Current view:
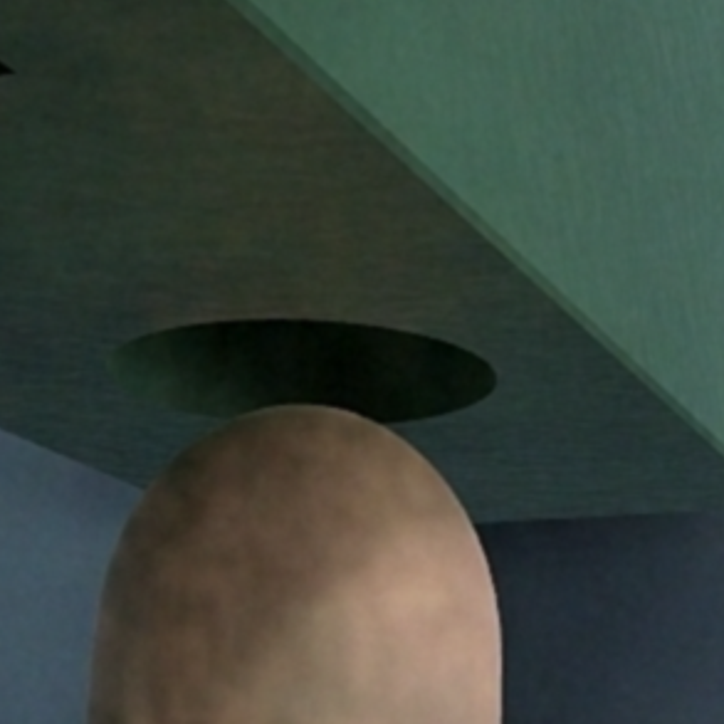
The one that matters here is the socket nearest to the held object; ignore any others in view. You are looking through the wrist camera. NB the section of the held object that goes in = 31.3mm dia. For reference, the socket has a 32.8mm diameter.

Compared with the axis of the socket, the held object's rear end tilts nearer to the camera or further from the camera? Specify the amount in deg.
nearer, 7 deg
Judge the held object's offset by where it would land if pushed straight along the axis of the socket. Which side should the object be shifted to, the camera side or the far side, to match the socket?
The far side, 3.4 mm.
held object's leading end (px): (308, 415)
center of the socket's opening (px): (301, 377)
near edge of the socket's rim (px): (302, 319)
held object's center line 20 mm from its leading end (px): (295, 661)
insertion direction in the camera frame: [0.04, -0.92, 0.39]
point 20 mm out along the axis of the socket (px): (292, 619)
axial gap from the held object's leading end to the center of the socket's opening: 4.1 mm
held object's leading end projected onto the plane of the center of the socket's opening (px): (310, 366)
